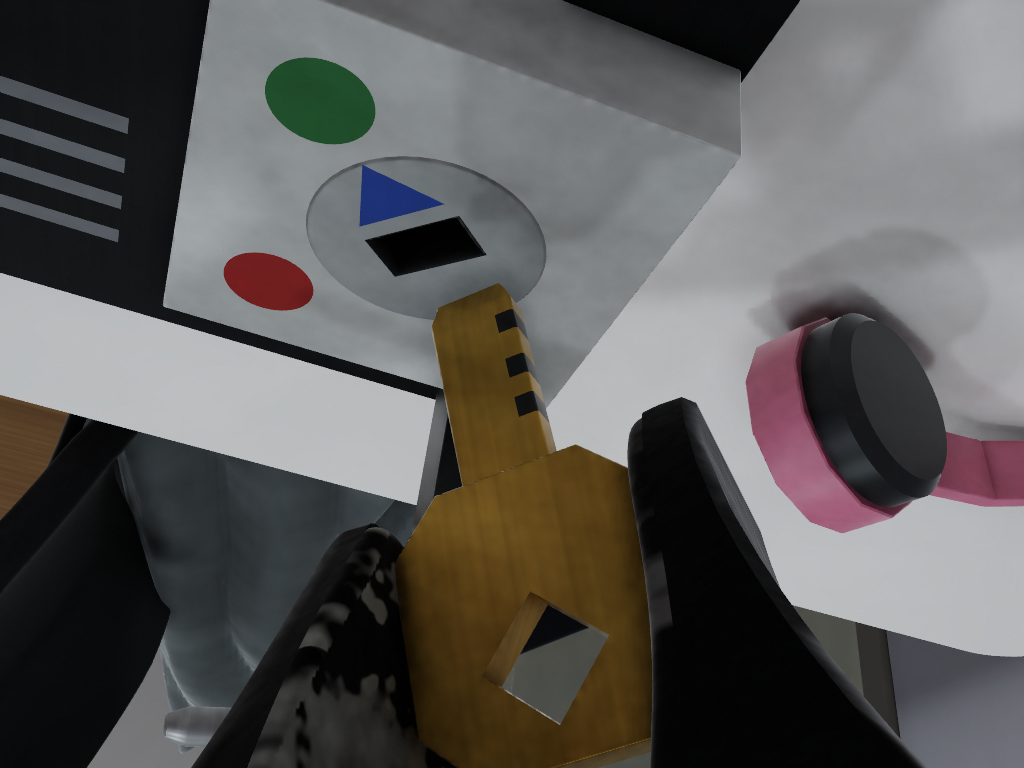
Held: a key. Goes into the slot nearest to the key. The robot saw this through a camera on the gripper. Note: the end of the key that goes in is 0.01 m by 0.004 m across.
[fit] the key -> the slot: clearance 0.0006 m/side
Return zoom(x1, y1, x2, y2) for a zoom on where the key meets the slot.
zoom(220, 100, 780, 660)
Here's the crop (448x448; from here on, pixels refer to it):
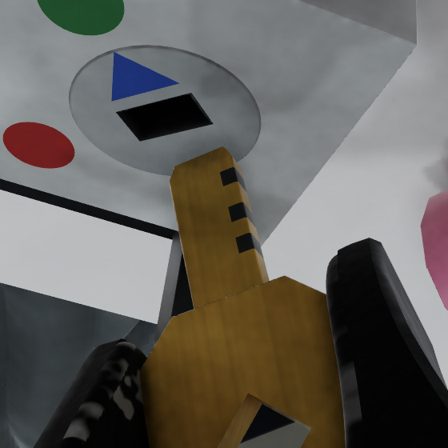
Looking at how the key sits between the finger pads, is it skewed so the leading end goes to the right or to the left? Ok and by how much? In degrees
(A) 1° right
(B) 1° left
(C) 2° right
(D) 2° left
D
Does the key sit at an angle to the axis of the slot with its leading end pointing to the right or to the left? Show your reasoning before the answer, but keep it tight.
Leading end at (201, 158)
30 mm back along its center line: (242, 343)
If it were straight, that would be at (169, 343)
The difference has a component of 72.2 px to the right
At about 7.85 px/mm, that's 72.2 / 7.85 = 9.2 mm
Its back end leans asin(9.2 / 30) = 18° that way, so its leading end points to the left
Answer: left
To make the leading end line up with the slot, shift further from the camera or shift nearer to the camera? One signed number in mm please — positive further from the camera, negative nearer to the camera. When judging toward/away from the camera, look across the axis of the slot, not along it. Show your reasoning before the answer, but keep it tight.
Leading end at (201, 158), slot at (164, 118)
Gap along the axis ≈ 9.4 mm
Pushed straight in, it lands at (209, 110)
Its miss has a component of 15.9 px nearer to the camera
Scale that way ≈ 4.29 px/mm
Offset = 15.9 / 4.29 = 3.7 mm
Answer: 3.7
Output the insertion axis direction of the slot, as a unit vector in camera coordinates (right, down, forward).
[0.11, -0.82, 0.56]
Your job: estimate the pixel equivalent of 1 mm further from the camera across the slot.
4.2
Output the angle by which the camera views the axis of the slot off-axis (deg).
50°
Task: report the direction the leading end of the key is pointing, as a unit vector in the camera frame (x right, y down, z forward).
[-0.20, -0.83, 0.52]
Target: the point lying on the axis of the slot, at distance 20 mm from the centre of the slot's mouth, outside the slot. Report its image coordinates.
(142, 224)
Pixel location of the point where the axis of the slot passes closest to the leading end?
(154, 165)
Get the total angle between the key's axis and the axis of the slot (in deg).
18°
